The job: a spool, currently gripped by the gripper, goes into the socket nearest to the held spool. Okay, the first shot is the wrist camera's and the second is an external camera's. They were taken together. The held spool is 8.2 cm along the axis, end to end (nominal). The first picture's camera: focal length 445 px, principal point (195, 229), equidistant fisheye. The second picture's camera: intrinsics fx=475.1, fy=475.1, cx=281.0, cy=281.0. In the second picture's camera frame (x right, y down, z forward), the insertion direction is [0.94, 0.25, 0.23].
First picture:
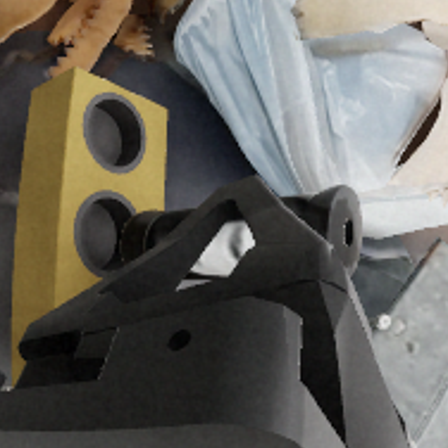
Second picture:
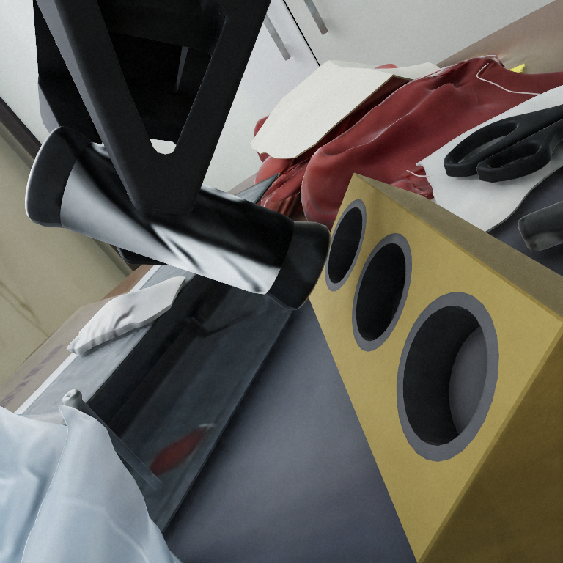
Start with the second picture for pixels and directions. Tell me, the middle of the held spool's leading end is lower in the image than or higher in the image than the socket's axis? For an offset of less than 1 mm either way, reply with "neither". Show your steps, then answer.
Leading end at (312, 268), socket at (378, 291)
Gap along the axis ≈ 21.4 mm
Pushed straight in, it lands at (371, 285)
Its miss has a component of 4.1 px up in the image
Scale that way ≈ 3.09 px/mm
Offset = 4.1 / 3.09 = 1.3 mm
=> higher

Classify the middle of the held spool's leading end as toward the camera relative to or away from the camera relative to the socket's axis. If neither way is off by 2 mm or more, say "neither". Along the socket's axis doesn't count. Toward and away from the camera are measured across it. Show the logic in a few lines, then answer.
The second picture: leading end at (312, 268), socket at (378, 291)
The first picture: leading end at (147, 246), socket at (110, 233)
Let g be the gap along the axis, d the offset away from the second picture's camera, and s the offset downward in the second picture
s ≈ -1.3 mm
In the second picture it looks 22.1 mm out along the axis: 0.91 g + 0.42 d = 22.1
In the first picture it looks 6.5 mm across the axis (down is positive): 0.99 d - 0.12 s = 6.5
Solving: g = 21.3 mm, d = 6.4 mm
=> away

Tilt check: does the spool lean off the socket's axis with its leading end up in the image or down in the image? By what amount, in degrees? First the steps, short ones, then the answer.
Leading end at (312, 268)
50 mm back along its center line: (159, 213)
If it were straight, that would be at (155, 225)
The difference has a component of 12.3 px up in the image
At about 3.4 px/mm, that's 12.3 / 3.4 = 3.6 mm
Its rear end leans asin(3.6 / 50) = 4° that way, so its leading end points down in the image
=> 4° down
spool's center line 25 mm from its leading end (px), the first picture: (195, 244)
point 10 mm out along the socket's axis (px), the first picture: (126, 232)
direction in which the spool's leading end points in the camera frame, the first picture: [-0.74, 0.07, 0.67]
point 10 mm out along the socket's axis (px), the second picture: (350, 283)
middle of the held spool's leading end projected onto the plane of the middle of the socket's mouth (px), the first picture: (110, 249)

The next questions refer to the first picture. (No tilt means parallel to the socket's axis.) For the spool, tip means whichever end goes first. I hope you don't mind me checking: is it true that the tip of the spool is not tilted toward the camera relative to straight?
Yes

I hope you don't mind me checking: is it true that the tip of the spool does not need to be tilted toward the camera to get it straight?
No
